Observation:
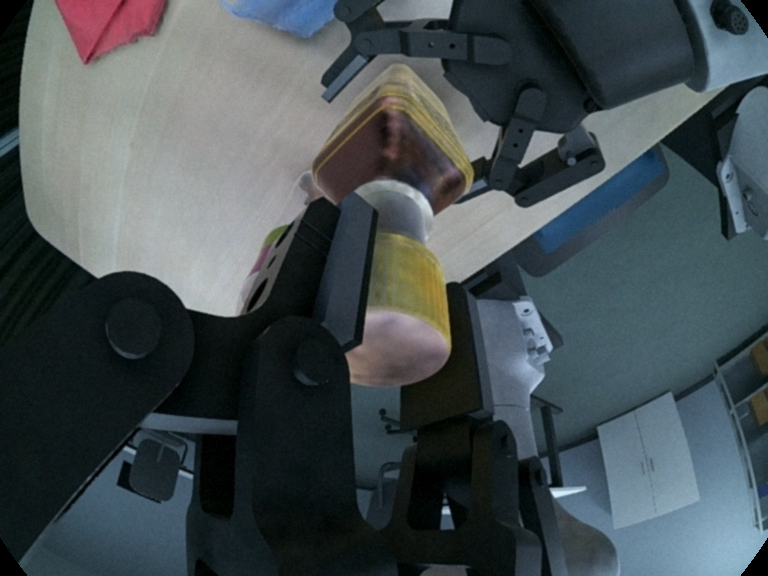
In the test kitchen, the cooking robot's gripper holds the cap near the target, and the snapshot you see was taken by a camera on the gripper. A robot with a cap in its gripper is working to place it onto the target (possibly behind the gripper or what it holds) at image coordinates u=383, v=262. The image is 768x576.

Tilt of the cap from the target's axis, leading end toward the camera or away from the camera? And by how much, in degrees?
0°
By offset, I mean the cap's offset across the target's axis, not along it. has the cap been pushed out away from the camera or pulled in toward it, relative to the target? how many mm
pulled in toward the camera, 4.0 mm
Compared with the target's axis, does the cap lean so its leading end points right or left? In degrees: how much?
Left, 1°
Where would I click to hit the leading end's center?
(382, 282)
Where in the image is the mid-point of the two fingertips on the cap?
(391, 283)
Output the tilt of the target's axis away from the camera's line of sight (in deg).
42°
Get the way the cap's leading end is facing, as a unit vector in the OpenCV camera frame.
[0.04, -0.72, 0.70]
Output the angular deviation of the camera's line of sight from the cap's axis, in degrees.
45°
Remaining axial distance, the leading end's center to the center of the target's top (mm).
12.4 mm
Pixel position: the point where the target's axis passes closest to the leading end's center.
(381, 293)
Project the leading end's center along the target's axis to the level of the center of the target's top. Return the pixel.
(384, 252)
